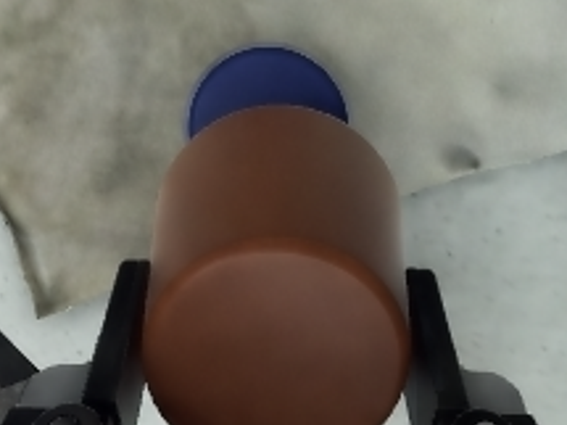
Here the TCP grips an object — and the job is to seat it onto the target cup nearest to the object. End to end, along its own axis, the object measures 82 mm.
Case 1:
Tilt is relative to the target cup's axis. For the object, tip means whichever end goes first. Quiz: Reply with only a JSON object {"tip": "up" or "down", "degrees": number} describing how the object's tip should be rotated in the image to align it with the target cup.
{"tip": "down", "degrees": 11}

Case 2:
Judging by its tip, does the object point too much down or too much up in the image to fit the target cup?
up

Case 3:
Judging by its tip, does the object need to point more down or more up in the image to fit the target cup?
down

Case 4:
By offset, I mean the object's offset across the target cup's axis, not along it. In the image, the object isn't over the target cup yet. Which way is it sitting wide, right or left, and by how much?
Right, 3.2 mm

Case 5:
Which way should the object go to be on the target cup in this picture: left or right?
left

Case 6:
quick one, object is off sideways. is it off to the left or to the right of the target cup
to the right

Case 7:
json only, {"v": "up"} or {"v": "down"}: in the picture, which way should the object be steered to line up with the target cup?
{"v": "up"}
